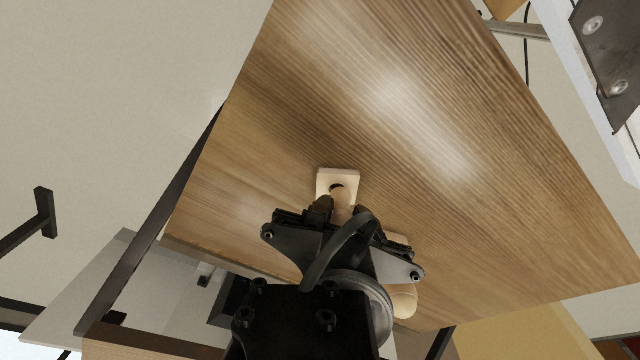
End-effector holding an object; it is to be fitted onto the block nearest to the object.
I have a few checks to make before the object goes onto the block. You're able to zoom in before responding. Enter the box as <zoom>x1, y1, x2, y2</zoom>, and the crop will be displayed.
<zoom>250, 130, 400, 280</zoom>
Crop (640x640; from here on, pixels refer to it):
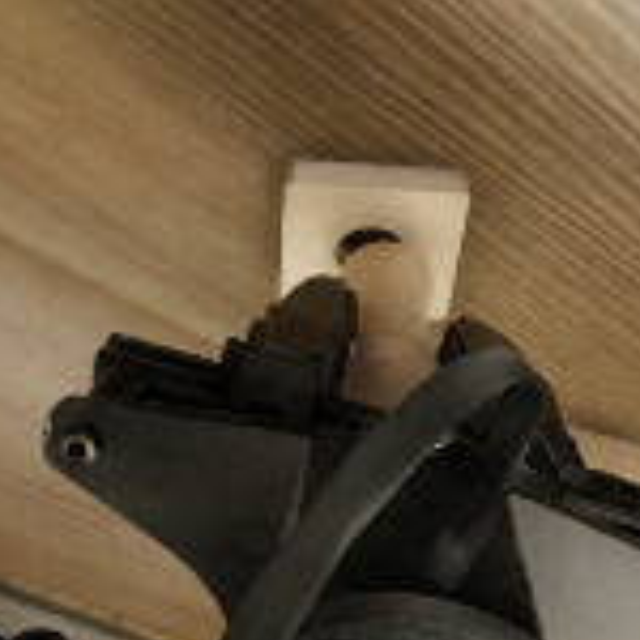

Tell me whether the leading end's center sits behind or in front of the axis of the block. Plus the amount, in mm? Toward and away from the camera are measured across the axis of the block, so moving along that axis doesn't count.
2.1 mm behind

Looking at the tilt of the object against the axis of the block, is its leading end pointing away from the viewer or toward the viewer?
away

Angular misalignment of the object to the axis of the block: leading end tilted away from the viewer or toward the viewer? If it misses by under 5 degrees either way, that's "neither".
away
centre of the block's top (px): (369, 255)
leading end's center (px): (385, 287)
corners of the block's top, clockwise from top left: (282, 182), (471, 193), (446, 320), (279, 309)
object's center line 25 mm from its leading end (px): (386, 326)
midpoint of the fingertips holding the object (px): (385, 347)
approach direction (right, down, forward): [0.06, -0.64, 0.77]
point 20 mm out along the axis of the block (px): (369, 311)
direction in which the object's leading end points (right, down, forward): [0.09, -0.27, 0.96]
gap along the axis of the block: 9.7 mm
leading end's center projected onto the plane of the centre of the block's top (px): (384, 261)
